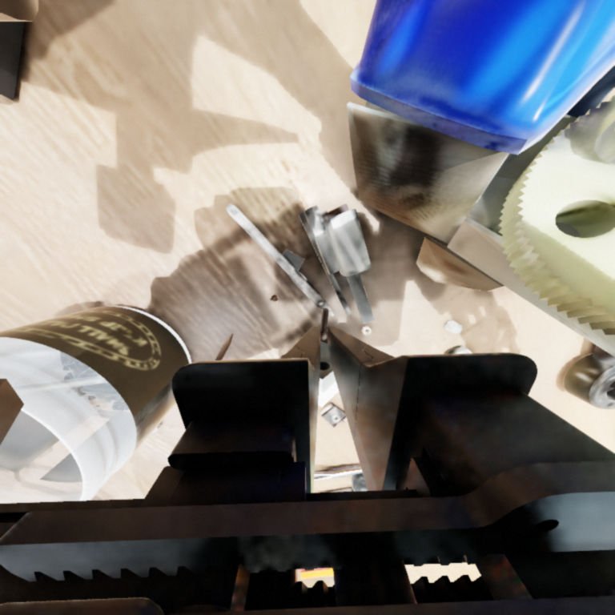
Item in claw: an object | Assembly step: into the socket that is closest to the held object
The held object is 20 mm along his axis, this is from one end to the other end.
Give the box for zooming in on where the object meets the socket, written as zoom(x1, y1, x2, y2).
zoom(270, 300, 370, 400)
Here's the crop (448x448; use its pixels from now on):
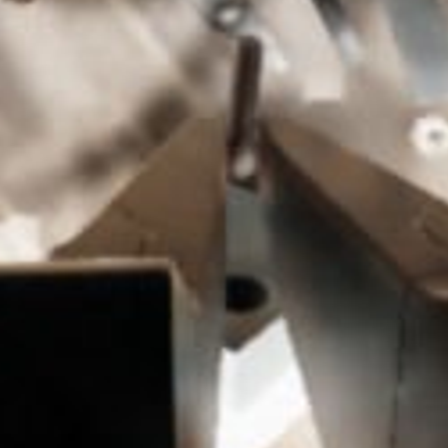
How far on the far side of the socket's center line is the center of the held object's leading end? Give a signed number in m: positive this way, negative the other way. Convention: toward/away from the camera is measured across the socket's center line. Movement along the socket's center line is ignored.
0.0018
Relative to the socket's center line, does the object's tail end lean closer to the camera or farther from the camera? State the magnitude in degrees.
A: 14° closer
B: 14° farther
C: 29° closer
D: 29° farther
A
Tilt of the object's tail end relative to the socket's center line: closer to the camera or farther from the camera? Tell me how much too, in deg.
closer, 14°
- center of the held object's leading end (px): (236,164)
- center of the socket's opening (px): (236,293)
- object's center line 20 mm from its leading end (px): (249,42)
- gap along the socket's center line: 0.0196 m
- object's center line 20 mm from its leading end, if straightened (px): (237,26)
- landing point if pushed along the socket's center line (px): (235,286)
